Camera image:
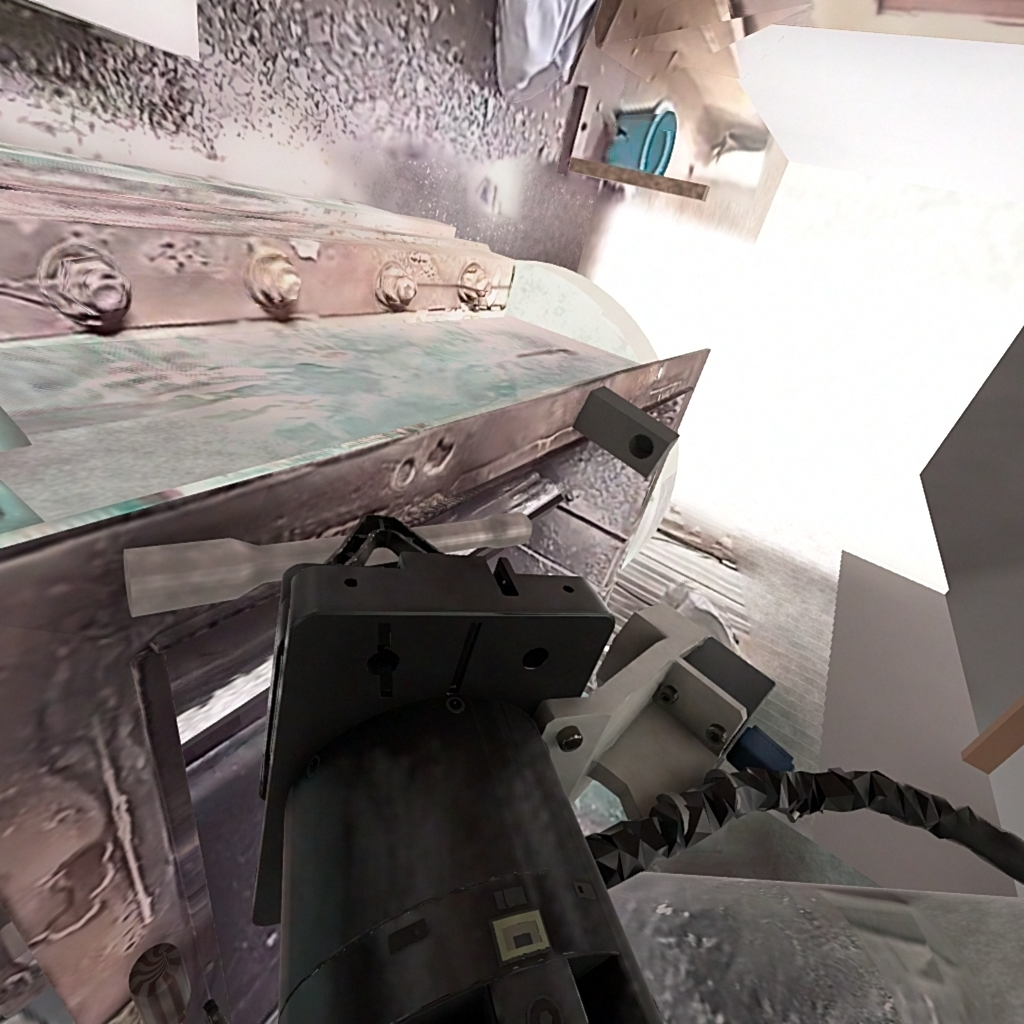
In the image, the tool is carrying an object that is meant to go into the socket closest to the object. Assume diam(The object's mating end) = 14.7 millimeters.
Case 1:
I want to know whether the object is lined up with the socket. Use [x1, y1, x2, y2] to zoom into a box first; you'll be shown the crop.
[390, 360, 700, 670]
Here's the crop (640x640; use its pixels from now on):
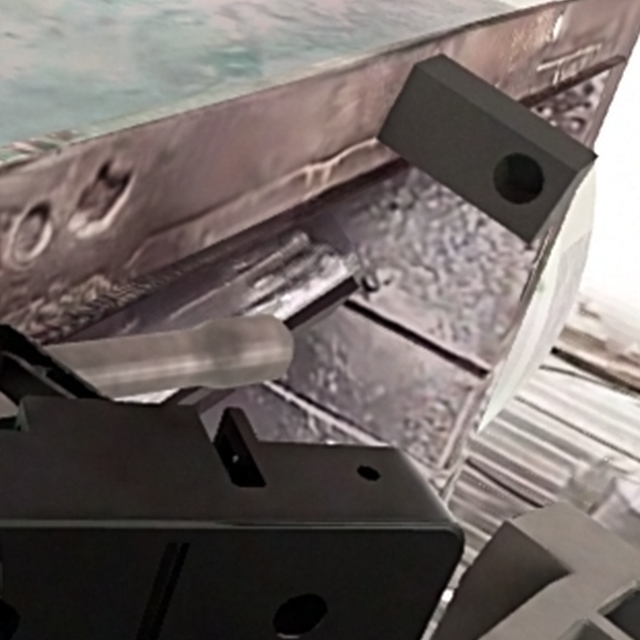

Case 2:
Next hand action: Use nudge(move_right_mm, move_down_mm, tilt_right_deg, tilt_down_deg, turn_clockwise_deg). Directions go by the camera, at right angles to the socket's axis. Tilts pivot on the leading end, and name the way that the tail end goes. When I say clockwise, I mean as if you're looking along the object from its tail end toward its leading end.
nudge(-0.1, 0.3, 18, 10, 0)

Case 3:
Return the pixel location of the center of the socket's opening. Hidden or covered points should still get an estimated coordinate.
(518, 179)

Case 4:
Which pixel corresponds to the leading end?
(278, 345)

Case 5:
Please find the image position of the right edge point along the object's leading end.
(297, 353)

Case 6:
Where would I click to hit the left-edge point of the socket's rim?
(493, 175)

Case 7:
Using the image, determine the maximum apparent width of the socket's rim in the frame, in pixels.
53 px

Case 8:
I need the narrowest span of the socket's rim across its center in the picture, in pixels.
49 px

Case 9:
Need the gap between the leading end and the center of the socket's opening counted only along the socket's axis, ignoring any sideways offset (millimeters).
155.9 mm

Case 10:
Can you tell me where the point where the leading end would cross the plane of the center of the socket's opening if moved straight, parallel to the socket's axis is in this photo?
(518, 178)

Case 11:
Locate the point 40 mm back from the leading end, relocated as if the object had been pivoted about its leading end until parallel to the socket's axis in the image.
(172, 419)
